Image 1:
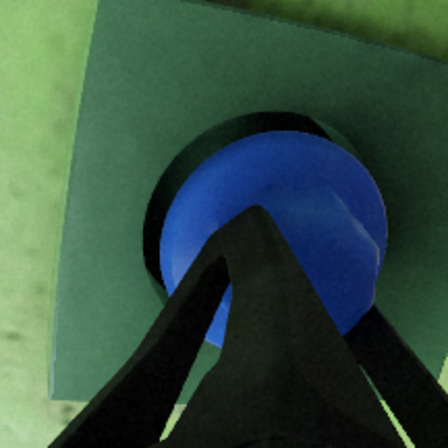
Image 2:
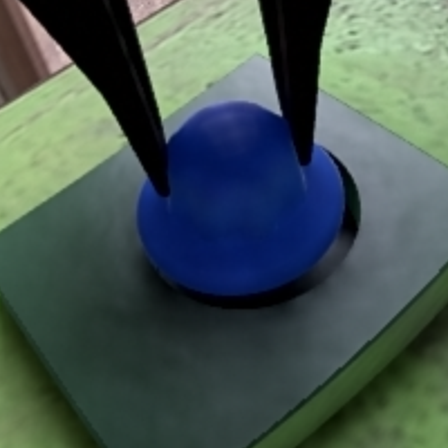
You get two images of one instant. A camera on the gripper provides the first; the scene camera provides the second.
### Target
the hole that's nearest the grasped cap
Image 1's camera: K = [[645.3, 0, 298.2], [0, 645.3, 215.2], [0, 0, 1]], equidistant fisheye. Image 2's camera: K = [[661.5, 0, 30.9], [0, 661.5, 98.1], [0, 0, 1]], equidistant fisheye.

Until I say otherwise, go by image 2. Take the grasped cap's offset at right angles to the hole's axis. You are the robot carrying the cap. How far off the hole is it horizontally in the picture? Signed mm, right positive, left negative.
-2.5 mm
